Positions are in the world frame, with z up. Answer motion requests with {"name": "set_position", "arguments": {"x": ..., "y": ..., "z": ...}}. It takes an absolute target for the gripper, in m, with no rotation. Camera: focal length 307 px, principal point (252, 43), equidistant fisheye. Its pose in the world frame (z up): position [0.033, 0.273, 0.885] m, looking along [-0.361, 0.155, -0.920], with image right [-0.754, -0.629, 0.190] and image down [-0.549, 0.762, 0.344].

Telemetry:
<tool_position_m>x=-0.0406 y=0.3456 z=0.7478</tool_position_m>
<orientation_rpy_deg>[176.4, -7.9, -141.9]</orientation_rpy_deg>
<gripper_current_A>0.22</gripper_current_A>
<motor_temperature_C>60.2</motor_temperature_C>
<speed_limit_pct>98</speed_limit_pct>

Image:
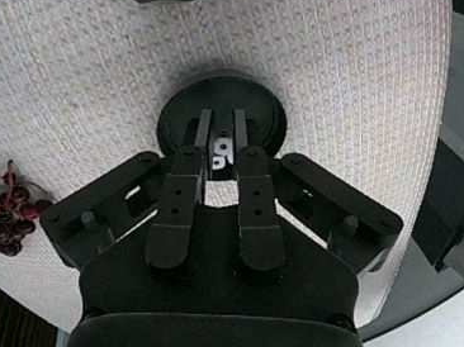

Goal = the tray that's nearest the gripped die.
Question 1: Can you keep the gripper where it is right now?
{"name": "set_position", "arguments": {"x": -0.0406, "y": 0.3456, "z": 0.7478}}

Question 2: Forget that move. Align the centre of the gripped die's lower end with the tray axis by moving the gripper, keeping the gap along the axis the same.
{"name": "set_position", "arguments": {"x": -0.0401, "y": 0.3454, "z": 0.7478}}

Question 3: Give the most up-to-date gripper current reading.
0.22 A
